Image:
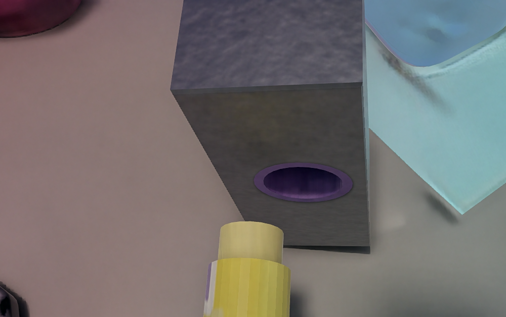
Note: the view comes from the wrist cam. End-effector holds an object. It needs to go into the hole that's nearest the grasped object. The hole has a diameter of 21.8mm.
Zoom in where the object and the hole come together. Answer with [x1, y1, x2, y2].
[100, 7, 410, 317]
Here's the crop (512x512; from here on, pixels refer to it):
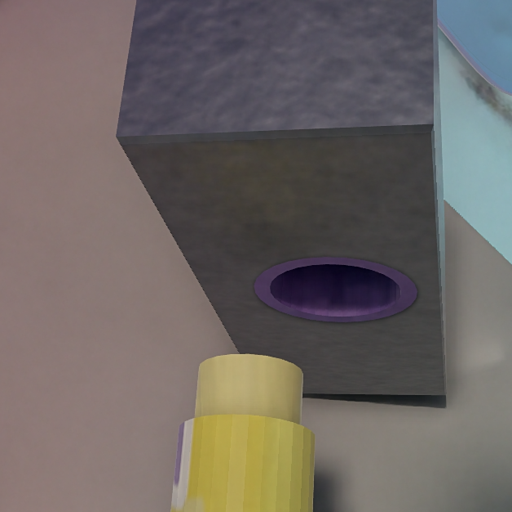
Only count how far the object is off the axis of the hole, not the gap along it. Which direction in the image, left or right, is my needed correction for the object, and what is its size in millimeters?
Right, 12.7 mm
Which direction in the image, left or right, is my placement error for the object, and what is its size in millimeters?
Left, 12.7 mm
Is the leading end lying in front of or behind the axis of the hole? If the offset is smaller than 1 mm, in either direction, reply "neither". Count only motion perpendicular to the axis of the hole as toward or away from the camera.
in front
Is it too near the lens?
Yes
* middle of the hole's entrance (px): x=335, y=291
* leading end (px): x=250, y=371
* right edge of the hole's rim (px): x=400, y=295
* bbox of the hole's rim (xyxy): [270, 264, 401, 316]
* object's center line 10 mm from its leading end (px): x=246, y=434
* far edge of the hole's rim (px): x=331, y=316
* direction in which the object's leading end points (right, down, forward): [0.06, -0.90, 0.43]
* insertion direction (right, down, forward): [0.07, -0.90, 0.43]
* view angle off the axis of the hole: 67°
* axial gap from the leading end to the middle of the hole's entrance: 16.2 mm
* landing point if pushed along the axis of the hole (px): x=258, y=276
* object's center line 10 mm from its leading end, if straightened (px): x=246, y=434
